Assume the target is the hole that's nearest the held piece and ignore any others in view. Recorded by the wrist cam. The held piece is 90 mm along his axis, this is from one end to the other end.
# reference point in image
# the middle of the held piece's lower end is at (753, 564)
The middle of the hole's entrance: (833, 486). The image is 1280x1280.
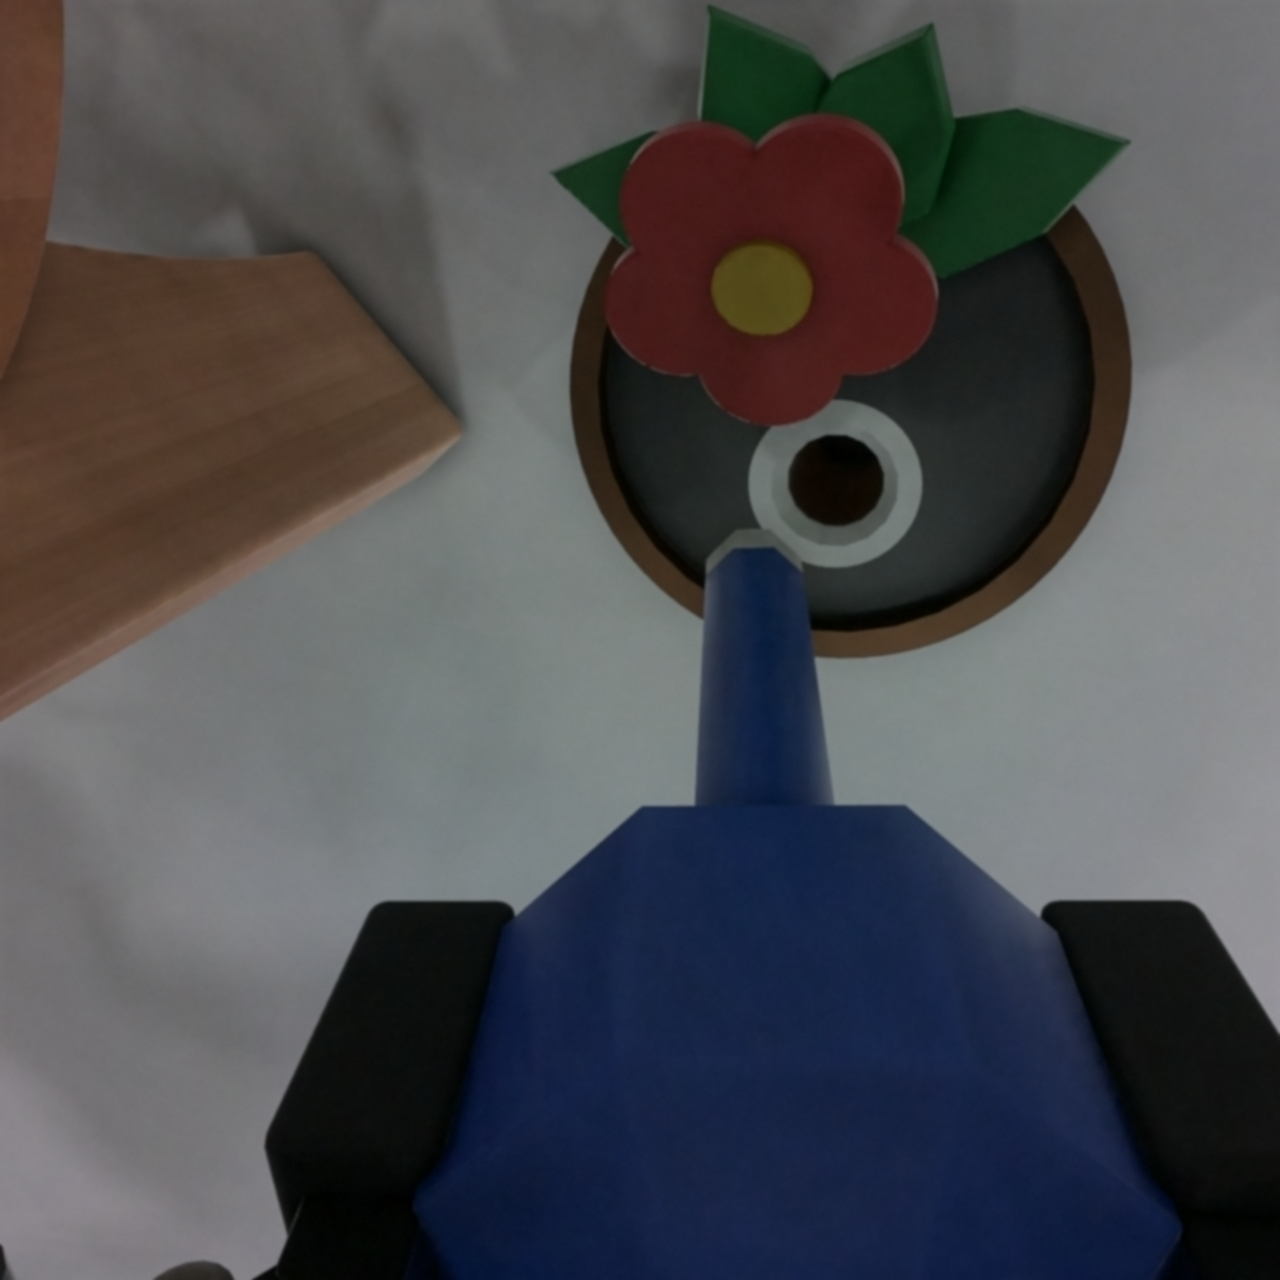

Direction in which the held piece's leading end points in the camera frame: [0.07, -0.47, 0.88]
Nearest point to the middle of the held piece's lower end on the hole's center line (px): (811, 547)
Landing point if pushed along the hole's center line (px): (784, 501)
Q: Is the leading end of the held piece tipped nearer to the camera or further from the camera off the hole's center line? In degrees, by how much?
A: Nearer, 0.9°
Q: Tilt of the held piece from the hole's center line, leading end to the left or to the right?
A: Left
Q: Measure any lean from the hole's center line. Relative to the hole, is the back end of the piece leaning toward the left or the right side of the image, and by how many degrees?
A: Toward the right side, 11.3 degrees
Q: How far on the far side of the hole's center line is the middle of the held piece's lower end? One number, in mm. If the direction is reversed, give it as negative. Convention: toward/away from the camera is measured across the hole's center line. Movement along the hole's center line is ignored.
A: 4.4
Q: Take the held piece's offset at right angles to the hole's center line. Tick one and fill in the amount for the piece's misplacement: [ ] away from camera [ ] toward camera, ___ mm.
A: Away from camera, 4.4 mm
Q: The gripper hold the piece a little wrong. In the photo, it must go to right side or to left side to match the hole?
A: Right side
